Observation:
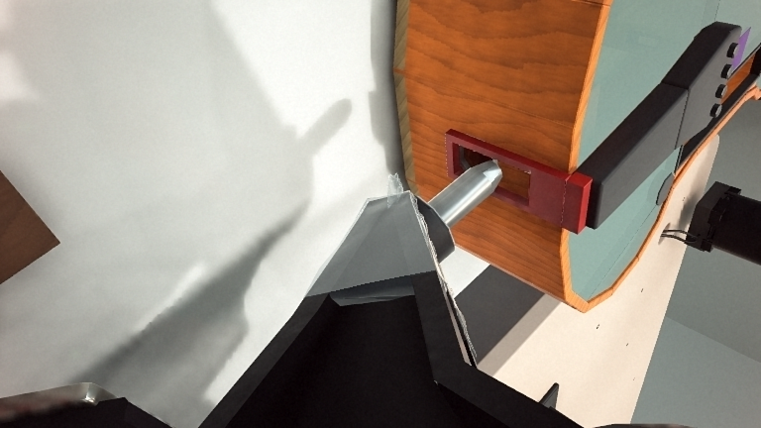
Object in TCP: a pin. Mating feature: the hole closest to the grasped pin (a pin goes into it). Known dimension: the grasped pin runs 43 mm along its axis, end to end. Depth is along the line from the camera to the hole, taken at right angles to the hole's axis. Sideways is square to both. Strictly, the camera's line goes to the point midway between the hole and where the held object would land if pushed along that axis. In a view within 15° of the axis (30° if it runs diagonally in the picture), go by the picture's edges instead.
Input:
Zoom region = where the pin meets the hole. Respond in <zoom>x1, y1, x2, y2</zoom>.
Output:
<zoom>420, 30, 680, 290</zoom>
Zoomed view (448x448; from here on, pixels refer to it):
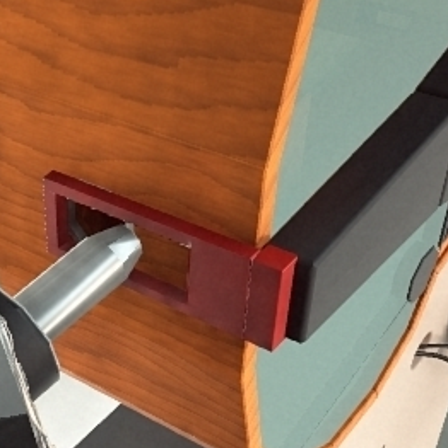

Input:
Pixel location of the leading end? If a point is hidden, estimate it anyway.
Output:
[130, 237]

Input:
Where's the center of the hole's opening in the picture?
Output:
[120, 247]

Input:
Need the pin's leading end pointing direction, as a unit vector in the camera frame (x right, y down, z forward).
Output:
[0.76, -0.62, 0.19]

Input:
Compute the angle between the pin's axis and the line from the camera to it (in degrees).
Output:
68°

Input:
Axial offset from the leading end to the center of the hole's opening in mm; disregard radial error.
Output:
8.5 mm

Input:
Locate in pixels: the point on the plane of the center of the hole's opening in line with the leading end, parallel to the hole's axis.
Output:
[164, 209]

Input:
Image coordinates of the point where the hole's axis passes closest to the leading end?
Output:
[88, 274]

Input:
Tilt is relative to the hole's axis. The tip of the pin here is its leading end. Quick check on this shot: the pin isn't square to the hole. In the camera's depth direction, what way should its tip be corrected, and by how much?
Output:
Away from the camera, 18°

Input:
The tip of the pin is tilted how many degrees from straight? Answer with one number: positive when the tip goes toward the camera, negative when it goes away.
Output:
+18°

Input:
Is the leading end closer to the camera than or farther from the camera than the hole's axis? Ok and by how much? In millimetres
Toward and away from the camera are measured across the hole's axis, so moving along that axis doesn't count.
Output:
Closer, 13.4 mm
